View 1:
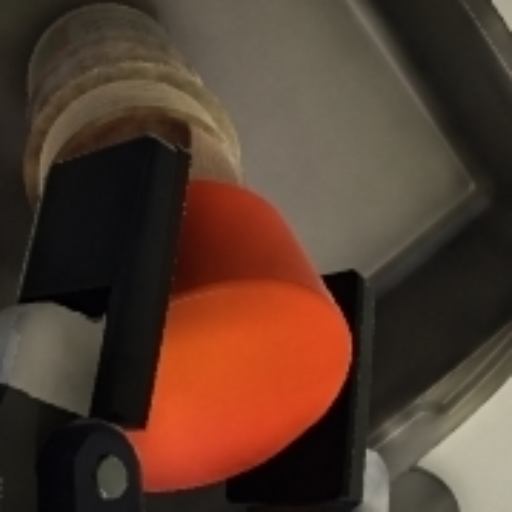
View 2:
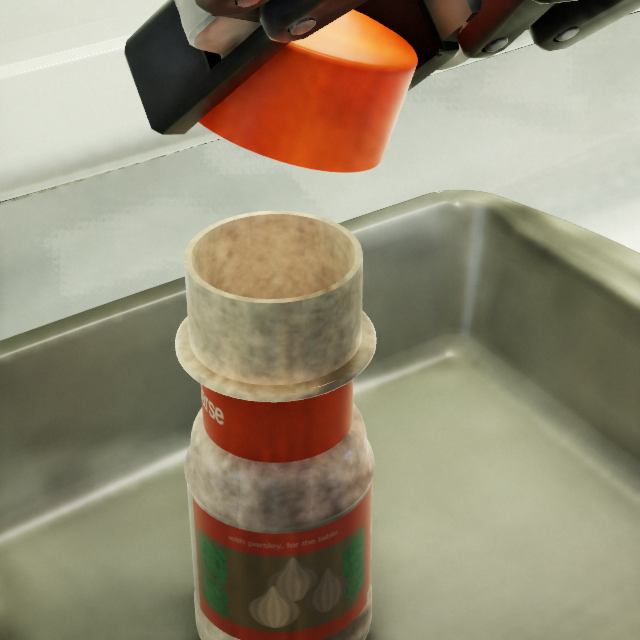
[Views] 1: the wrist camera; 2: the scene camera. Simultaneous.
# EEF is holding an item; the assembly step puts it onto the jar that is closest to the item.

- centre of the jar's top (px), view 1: (144, 207)
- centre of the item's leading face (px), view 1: (163, 292)
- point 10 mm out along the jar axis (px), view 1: (150, 227)
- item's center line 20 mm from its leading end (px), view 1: (202, 387)
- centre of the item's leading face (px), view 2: (281, 124)
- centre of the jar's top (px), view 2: (273, 253)
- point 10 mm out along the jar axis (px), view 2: (272, 213)
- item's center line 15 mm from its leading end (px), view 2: (303, 56)
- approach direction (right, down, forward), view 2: [0.01, 0.82, 0.57]
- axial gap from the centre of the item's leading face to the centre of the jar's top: 0.0311 m
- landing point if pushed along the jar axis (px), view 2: (284, 254)
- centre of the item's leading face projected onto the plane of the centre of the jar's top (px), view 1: (143, 219)

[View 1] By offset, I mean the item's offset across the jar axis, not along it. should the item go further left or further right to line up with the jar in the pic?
further right

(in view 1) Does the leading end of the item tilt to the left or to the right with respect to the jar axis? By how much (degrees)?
left, 5 degrees

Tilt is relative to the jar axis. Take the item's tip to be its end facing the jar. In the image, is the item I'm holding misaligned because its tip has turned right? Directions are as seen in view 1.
No

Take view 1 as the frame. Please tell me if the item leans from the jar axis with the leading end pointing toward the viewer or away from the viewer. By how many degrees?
toward, 20 degrees

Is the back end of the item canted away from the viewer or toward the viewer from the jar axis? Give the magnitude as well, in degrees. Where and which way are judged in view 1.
away, 20 degrees

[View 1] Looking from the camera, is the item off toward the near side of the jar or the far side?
Far side
